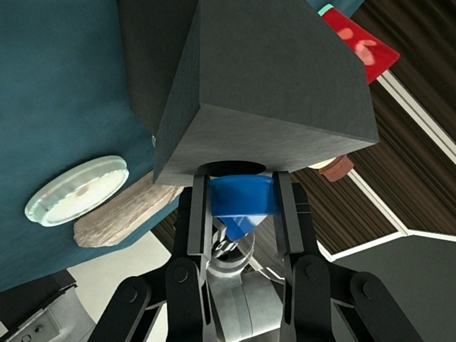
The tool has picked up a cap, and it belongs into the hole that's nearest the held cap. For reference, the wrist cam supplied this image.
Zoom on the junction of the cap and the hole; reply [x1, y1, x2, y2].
[170, 120, 330, 280]
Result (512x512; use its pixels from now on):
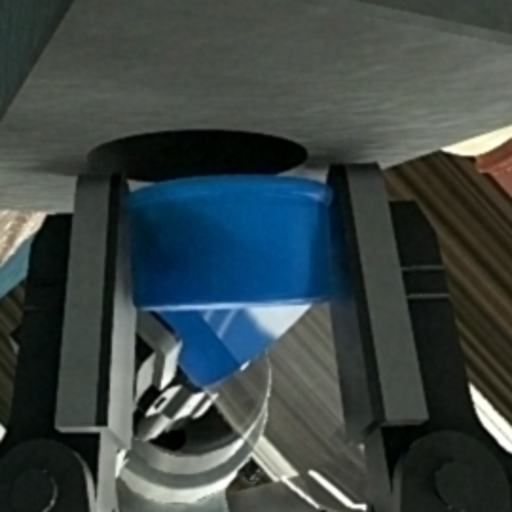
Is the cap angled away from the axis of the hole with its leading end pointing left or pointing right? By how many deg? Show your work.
Leading end at (227, 193)
10 mm back along its center line: (230, 256)
If it were straight, that would be at (230, 256)
The difference has a component of 0.1 px right
At about 6.5 px/mm, that's 0.1 / 6.5 = 0.0 mm
Its tail end leans asin(0.0 / 10) = 0° that way
Answer: 0°
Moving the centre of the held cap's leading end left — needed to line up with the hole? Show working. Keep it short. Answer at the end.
Leading end at (227, 193), hole at (197, 161)
Gap along the axis ≈ 4.8 mm
Pushed straight in, it lands at (226, 163)
Its miss has a component of 29.6 px right
Scale that way ≈ 6.34 px/mm
Offset = 29.6 / 6.34 = 4.7 mm
Answer: yes
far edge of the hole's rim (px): (199, 184)
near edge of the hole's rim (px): (193, 128)
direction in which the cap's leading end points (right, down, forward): [-0.02, -0.97, 0.24]
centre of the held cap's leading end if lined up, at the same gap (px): (197, 191)
